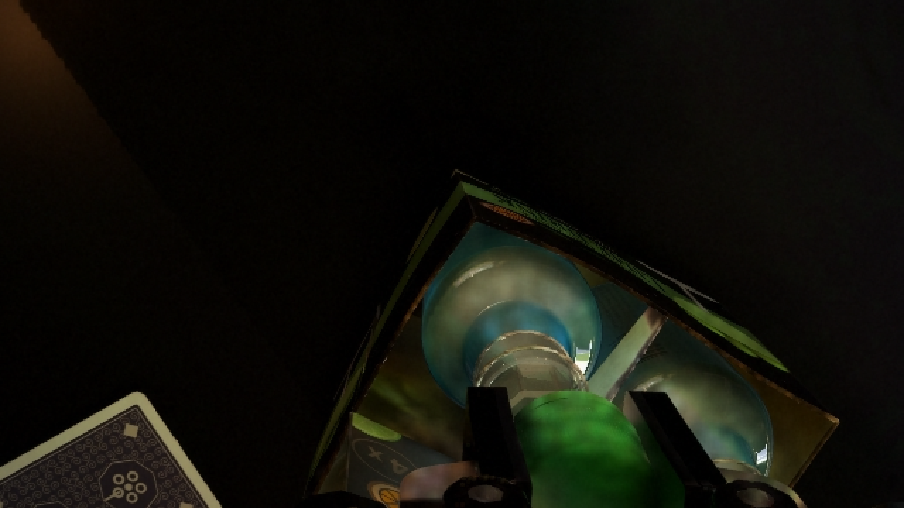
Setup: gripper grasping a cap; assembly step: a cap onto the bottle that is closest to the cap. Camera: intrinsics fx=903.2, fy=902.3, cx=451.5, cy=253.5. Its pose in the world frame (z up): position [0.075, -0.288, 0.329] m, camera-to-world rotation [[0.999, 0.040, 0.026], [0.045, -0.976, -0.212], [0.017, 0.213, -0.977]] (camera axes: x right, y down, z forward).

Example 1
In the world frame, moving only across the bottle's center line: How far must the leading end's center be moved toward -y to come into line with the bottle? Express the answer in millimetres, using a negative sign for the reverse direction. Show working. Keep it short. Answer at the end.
Move to the right ≈ -4.2 mm, along [0.94, 0.33, 0.00]
Move further from the camera ≈ 0.3 mm, along [0.33, -0.94, 0.00]
y: -4.2 × 0.33 + 0.3 × -0.94 = -1.7 mm
Final answer: 1.7
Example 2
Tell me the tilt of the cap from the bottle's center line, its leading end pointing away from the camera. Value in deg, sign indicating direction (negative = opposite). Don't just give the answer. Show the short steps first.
If it were straight, the cap would be seen about 26° from end-on
It's seen about 31° from end-on
Its rear end leans 31 - 26 = 5° further from the camera, so its leading end points nearer to the camera
Final answer: -5
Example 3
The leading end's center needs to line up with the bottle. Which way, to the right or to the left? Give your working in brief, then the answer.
Leading end at [567, 451], bottle at [539, 437]
Gap along the axis ≈ 9.7 mm
Pushed straight on, it lands at [560, 430]
Its miss has a component of 21.8 px to the right
Scale that way ≈ 5.15 px/mm
Offset = 21.8 / 5.15 = 4.2 mm
Final answer: Left
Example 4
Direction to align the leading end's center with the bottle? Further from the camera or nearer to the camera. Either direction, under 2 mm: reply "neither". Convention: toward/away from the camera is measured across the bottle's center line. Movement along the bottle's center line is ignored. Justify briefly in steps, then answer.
Leading end at [567, 451], bottle at [539, 437]
Gap along the axis ≈ 9.7 mm
Pushed straight on, it lands at [560, 430]
Its miss has a component of 1.4 px nearer to the camera
Scale that way ≈ 4.78 px/mm
Offset = 1.4 / 4.78 = 0.3 mm
Final answer: neither
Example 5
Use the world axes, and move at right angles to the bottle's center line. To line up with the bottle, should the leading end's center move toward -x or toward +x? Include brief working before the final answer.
Move to the right ≈ -4.2 mm, along [0.94, 0.33, 0.00]
Move further from the camera ≈ 0.3 mm, along [0.33, -0.94, 0.00]
x: -4.2 × 0.94 + 0.3 × 0.33 = -3.8 mm
Final answer: -x
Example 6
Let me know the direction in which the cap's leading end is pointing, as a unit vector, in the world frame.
[-0.03, 0.08, -1.00]
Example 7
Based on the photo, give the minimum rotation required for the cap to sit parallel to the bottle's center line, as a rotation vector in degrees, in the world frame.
[-5, -2, 0]
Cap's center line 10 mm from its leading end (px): [576, 480]
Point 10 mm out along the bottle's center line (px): [545, 459]
